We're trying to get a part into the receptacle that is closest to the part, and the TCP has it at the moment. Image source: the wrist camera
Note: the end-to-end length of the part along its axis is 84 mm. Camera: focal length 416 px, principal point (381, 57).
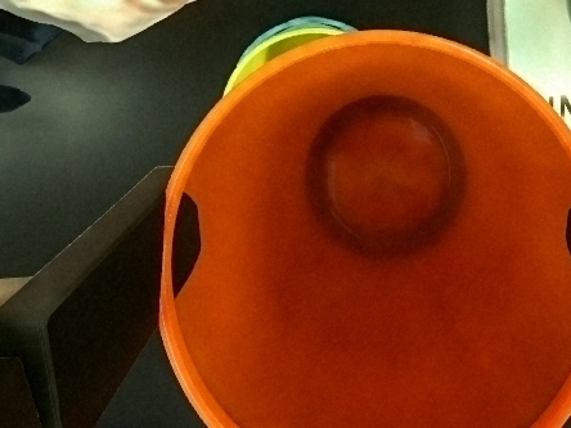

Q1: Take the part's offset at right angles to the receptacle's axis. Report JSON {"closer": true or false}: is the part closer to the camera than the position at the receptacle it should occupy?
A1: {"closer": false}

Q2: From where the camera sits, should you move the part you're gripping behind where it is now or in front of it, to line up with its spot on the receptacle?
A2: In front

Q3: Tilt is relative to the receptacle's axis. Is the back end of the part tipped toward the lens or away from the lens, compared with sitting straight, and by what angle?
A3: Toward the lens, 22°

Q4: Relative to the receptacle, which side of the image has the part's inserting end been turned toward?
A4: Right

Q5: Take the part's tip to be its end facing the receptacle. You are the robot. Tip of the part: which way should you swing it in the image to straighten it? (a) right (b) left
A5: b

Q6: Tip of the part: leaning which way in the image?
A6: Right

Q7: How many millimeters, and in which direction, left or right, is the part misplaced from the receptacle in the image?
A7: 21.1 mm, right

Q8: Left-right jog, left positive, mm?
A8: 21.1 mm

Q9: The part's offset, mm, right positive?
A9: 21.1 mm
